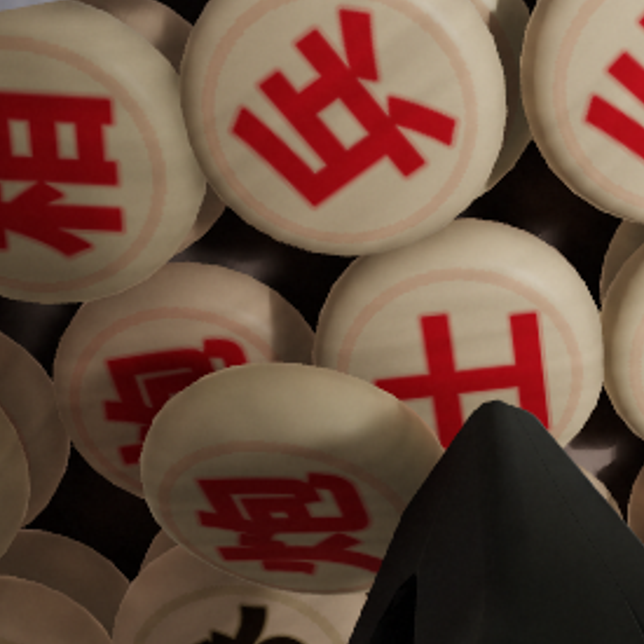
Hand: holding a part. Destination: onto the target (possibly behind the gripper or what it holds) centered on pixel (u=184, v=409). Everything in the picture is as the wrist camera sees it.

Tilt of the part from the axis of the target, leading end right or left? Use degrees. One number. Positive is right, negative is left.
1
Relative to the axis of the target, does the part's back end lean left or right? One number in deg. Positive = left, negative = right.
1
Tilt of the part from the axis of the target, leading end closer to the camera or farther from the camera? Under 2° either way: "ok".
Closer
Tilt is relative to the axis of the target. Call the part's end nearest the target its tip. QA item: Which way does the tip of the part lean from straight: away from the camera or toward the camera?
The tip leans 20° toward the camera.
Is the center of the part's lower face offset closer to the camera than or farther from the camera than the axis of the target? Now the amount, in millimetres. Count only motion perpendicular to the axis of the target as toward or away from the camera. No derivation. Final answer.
Closer, 6.9 mm
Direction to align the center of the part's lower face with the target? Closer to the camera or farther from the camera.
Farther
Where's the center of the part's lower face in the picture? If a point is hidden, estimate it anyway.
(310, 447)
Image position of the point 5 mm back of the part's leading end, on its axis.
(297, 494)
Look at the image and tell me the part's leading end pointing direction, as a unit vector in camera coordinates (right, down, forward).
[0.09, -0.68, 0.73]
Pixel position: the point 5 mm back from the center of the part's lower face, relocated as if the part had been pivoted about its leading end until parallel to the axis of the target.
(303, 480)
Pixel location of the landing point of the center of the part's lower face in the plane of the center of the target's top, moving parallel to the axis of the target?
(323, 384)
